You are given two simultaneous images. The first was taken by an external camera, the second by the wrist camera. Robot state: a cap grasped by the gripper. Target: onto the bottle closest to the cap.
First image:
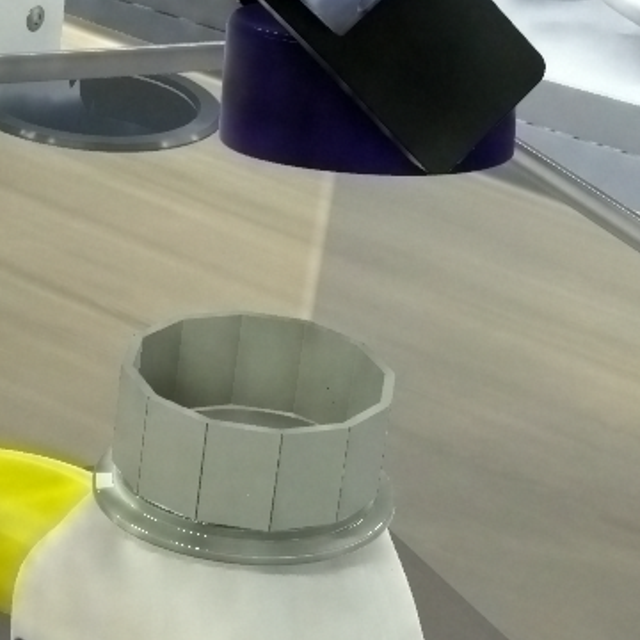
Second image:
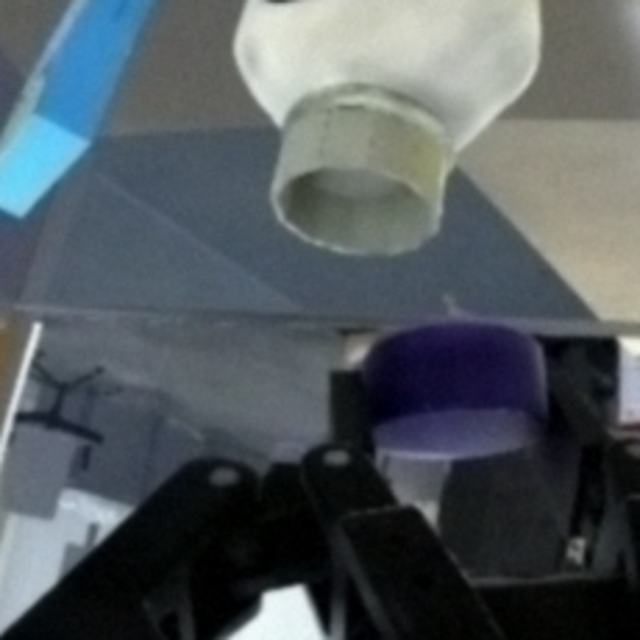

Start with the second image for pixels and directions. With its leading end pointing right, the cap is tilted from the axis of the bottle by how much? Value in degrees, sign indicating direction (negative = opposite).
-9
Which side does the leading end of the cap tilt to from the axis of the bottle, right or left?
left
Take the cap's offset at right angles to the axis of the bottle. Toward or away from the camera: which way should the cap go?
Toward the camera
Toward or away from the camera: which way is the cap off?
Away from the camera
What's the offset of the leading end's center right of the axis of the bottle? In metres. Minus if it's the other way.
0.0243
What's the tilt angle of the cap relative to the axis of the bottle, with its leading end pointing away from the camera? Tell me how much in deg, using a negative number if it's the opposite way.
1
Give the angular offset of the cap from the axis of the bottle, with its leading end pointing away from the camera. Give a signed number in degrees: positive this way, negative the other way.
1
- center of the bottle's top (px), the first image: (261, 368)
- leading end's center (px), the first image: (366, 145)
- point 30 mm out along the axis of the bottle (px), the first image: (287, 157)
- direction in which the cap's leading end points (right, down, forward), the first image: [-0.08, 0.97, 0.24]
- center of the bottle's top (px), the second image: (355, 214)
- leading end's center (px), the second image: (450, 360)
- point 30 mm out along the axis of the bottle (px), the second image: (333, 345)
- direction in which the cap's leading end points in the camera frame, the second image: [0.01, -0.89, 0.46]
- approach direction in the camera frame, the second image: [0.17, -0.88, 0.44]
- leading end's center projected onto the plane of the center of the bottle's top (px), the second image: (458, 272)
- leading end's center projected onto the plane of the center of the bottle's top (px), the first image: (346, 287)
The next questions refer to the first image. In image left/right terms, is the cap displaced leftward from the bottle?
No
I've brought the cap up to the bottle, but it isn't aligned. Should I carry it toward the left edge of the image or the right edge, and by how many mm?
The left edge, 10.1 mm
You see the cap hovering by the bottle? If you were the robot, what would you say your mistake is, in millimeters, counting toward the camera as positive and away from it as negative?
-29.8 mm
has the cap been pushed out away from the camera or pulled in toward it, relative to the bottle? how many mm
pushed out away from the camera, 29.8 mm
